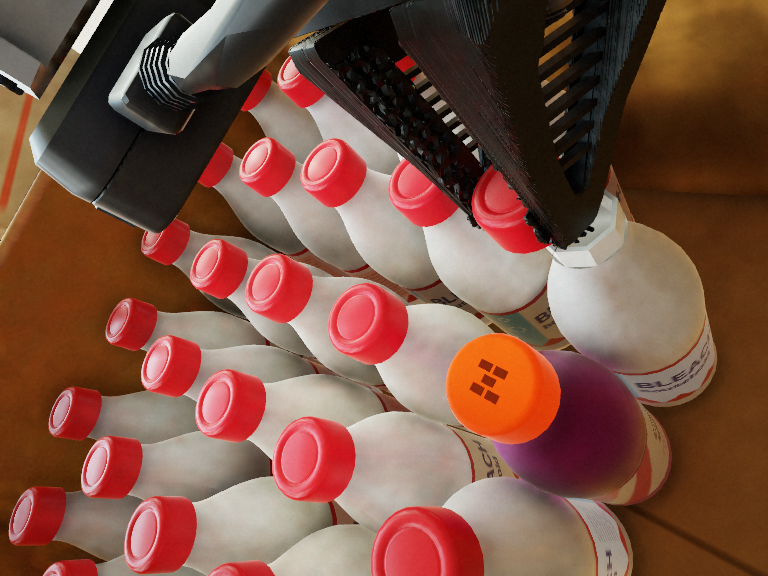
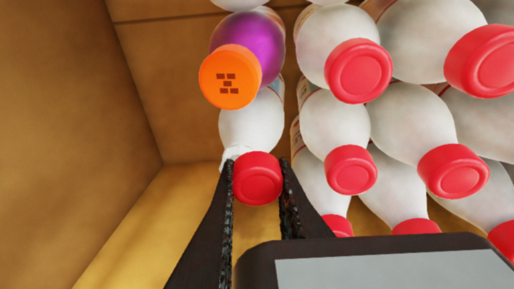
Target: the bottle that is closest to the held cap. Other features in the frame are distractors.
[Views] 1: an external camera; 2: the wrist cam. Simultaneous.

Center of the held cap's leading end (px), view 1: (534, 211)
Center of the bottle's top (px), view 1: (575, 217)
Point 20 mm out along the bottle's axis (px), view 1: (554, 181)
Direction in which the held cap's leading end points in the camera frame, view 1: [0.66, 0.43, 0.61]
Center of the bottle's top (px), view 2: (238, 170)
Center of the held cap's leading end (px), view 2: (255, 171)
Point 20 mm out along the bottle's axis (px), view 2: (232, 193)
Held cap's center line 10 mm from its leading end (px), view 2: (257, 183)
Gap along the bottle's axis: 3.1 mm
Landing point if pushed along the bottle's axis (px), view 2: (256, 168)
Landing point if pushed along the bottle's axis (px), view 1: (538, 216)

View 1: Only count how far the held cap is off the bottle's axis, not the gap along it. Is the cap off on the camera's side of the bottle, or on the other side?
the other side

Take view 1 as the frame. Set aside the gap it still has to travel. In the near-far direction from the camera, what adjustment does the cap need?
Move it nearer the camera.

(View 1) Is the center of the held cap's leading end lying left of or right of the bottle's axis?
Left

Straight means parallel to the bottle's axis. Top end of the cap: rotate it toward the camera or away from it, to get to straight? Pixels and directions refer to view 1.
Toward

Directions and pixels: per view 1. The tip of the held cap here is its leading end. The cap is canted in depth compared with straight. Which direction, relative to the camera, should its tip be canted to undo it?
Away from the camera

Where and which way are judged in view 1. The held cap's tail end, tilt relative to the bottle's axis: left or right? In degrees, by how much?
Left, 5 deg

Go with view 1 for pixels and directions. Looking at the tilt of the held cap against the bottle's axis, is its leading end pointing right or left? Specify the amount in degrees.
Right, 5 deg
